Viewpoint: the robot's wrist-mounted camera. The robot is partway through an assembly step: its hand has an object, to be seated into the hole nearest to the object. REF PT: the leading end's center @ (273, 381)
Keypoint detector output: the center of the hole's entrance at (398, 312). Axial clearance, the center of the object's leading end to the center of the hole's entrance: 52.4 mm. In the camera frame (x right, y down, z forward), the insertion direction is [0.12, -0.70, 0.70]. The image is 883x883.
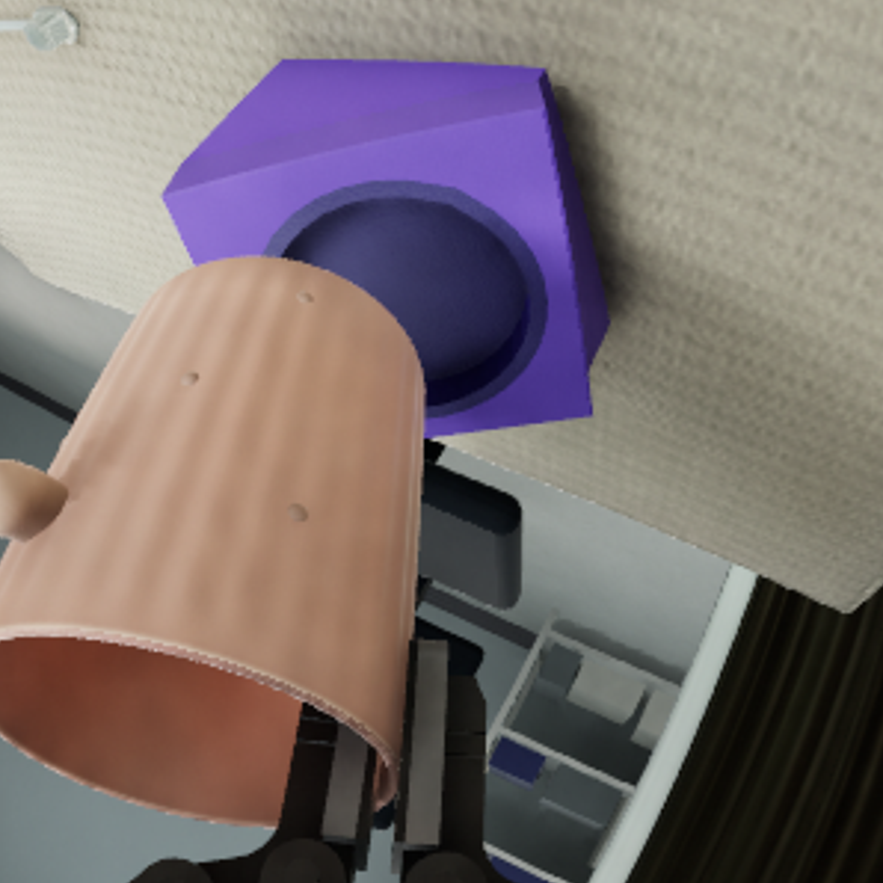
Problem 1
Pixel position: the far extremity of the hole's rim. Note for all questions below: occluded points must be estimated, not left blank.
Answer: (375, 406)
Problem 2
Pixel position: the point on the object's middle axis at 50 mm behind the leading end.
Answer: (227, 541)
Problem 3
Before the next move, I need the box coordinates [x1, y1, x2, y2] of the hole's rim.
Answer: [267, 197, 530, 408]
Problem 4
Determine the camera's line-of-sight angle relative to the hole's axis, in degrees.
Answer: 36.2 degrees
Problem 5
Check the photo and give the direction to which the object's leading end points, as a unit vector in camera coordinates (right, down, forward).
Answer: [0.13, -0.69, 0.71]
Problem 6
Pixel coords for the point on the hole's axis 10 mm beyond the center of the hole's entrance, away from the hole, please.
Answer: (396, 331)
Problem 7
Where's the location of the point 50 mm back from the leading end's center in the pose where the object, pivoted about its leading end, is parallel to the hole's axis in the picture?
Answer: (230, 543)
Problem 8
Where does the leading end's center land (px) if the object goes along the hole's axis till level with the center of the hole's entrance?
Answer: (306, 266)
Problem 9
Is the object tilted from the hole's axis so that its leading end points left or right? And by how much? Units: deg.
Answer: Right, 0.8 degrees
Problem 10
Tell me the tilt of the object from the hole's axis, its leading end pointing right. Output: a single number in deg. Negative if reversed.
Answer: +0.8
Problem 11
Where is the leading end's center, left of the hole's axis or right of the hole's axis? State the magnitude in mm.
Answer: Left, 29.9 mm
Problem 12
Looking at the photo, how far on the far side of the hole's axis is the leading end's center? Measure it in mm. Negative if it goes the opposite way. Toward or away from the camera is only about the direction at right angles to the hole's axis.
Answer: -10.2
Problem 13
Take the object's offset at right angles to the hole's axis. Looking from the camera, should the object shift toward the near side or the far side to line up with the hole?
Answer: Far side
